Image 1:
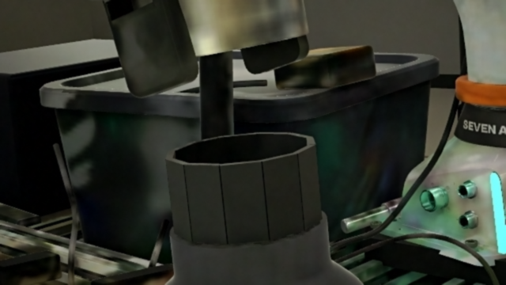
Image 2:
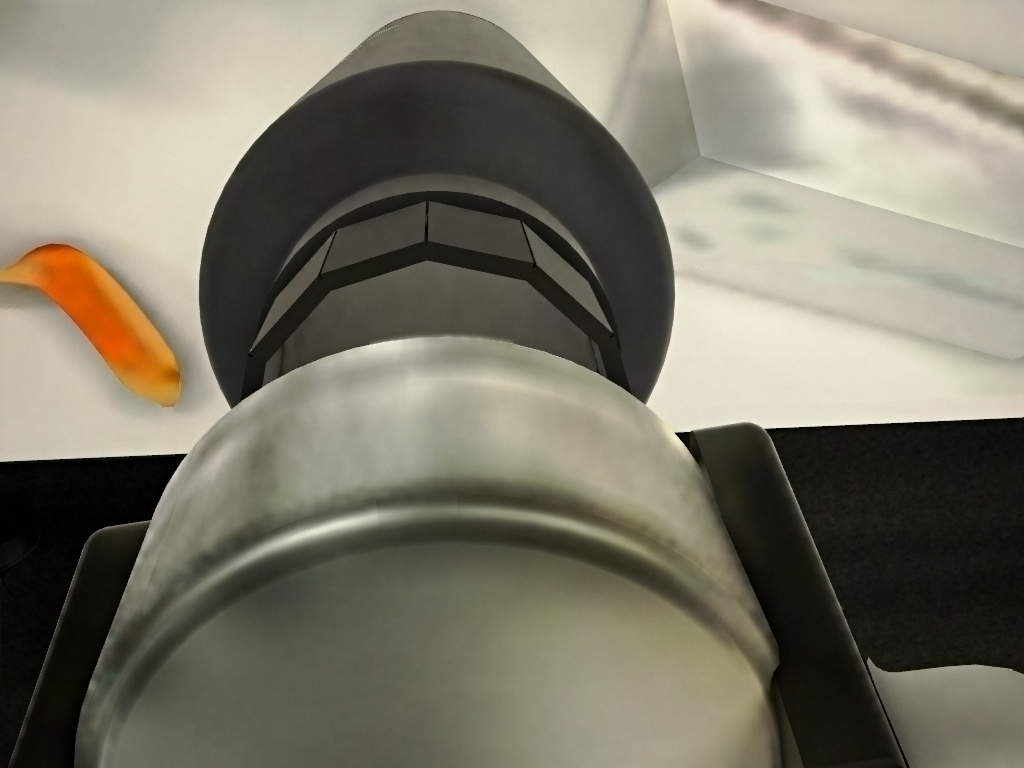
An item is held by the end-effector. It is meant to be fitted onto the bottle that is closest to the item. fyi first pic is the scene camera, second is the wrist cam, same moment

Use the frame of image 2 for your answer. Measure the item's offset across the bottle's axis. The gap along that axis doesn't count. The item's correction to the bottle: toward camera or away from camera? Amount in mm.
Toward camera, 3.0 mm.
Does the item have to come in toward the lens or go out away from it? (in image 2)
in
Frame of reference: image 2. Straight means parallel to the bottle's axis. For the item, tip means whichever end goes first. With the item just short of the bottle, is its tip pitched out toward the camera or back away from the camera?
Out toward the camera
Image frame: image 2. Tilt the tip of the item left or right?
Right
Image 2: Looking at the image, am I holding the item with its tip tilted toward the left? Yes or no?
Yes
